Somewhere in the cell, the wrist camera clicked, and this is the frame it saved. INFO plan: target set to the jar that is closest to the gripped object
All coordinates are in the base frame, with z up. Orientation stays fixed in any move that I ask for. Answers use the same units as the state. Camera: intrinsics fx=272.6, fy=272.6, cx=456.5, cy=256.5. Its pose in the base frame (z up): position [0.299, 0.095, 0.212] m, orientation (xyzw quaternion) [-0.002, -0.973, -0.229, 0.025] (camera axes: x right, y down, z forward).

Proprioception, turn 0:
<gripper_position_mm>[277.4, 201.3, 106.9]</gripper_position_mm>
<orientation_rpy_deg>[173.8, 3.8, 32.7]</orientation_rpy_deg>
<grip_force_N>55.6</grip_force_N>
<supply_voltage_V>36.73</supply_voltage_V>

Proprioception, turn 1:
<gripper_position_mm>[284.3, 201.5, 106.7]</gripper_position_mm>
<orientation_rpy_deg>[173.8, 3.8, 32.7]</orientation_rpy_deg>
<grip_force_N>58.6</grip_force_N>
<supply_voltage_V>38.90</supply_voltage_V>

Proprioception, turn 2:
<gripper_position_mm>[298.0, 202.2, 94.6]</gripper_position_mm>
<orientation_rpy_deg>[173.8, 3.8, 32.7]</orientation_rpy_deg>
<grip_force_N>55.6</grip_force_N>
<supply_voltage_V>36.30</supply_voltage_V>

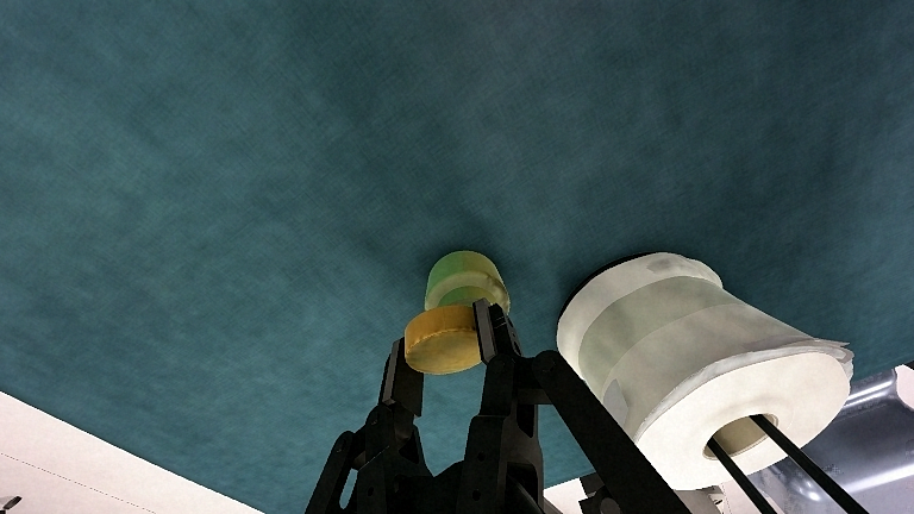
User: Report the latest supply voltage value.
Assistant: 36.30 V
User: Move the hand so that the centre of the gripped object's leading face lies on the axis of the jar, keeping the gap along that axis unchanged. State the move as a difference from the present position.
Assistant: [-14.4, 7.3, 0.0]
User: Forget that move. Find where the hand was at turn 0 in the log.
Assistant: [277.4, 201.3, 106.9]
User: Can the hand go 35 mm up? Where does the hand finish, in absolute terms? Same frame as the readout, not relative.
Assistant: [298.0, 202.2, 129.6]
